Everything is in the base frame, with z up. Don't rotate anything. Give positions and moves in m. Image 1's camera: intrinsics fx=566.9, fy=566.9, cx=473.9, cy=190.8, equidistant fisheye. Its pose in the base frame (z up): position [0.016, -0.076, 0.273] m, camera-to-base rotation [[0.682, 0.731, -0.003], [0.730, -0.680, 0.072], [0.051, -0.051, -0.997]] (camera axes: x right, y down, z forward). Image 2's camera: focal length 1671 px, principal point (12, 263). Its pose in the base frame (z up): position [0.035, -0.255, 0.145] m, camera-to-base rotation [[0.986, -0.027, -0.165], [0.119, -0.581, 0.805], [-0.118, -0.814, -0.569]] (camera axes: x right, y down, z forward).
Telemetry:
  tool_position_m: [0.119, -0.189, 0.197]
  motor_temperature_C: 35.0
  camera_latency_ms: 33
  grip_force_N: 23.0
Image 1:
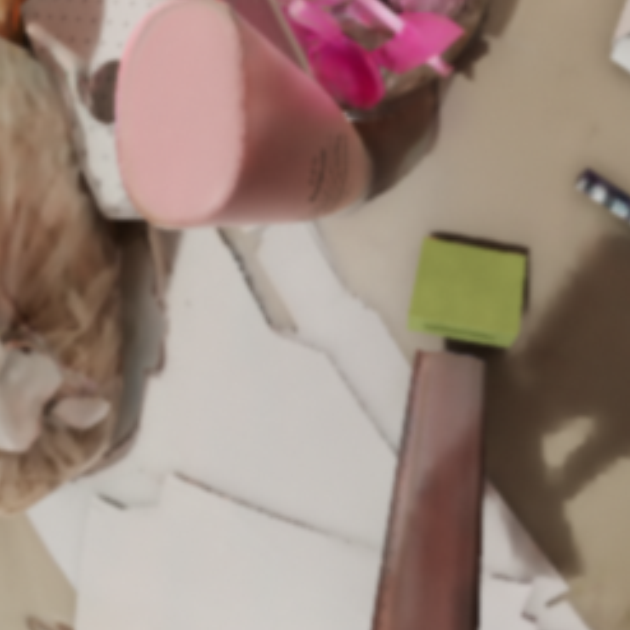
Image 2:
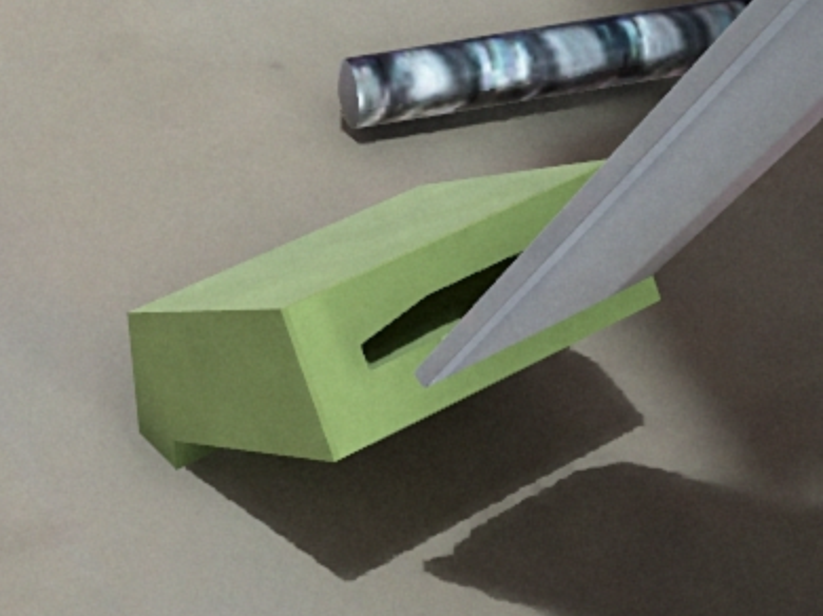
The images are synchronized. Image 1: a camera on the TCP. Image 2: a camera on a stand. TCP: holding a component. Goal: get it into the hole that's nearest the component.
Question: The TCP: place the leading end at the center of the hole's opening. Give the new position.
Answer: [0.115, -0.180, 0.193]
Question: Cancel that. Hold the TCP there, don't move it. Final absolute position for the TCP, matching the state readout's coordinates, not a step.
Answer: [0.119, -0.189, 0.197]
